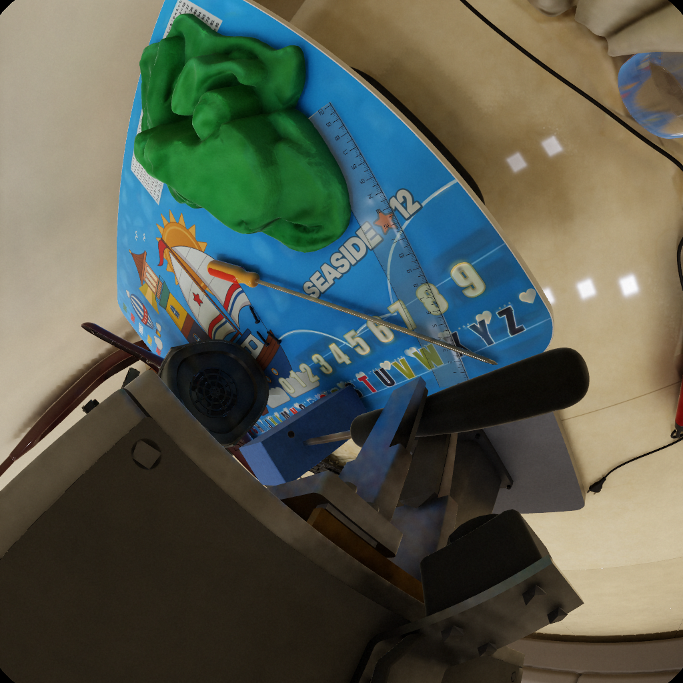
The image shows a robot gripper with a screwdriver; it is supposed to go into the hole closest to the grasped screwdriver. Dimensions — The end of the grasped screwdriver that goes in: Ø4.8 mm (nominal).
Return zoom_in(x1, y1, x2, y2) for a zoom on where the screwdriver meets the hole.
zoom_in(230, 400, 330, 500)
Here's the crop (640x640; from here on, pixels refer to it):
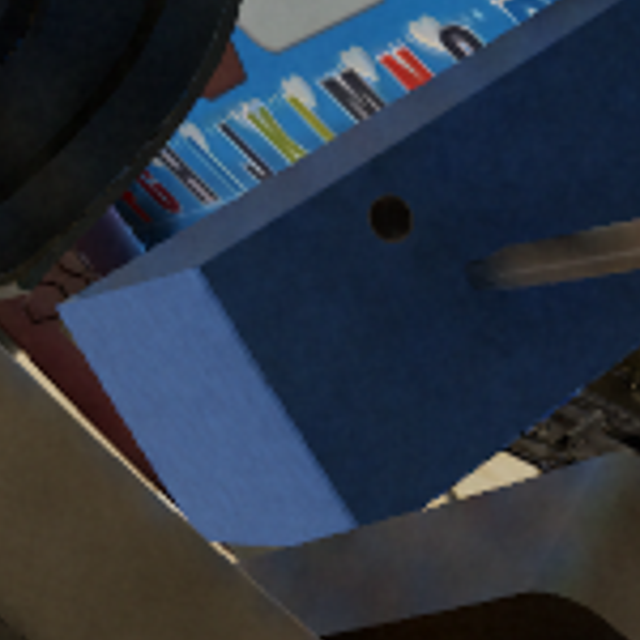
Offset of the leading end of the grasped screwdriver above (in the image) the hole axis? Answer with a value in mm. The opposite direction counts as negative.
-9
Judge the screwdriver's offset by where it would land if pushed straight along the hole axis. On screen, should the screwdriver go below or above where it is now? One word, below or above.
above
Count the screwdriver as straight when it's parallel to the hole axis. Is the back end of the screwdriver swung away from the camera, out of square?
No
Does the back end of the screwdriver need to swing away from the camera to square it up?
Yes
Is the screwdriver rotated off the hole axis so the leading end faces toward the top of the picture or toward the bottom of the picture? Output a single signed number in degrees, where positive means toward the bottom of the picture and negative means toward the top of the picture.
-1
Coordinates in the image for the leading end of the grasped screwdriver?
(469, 274)
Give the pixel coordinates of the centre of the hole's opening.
(390, 218)
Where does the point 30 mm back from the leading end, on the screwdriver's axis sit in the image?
(597, 252)
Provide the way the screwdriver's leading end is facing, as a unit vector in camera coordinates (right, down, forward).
[-0.53, 0.34, 0.78]
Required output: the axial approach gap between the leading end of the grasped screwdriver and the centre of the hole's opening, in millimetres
16 mm
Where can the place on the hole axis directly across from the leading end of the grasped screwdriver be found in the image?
(452, 200)
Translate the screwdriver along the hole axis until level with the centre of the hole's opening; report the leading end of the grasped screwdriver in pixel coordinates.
(406, 288)
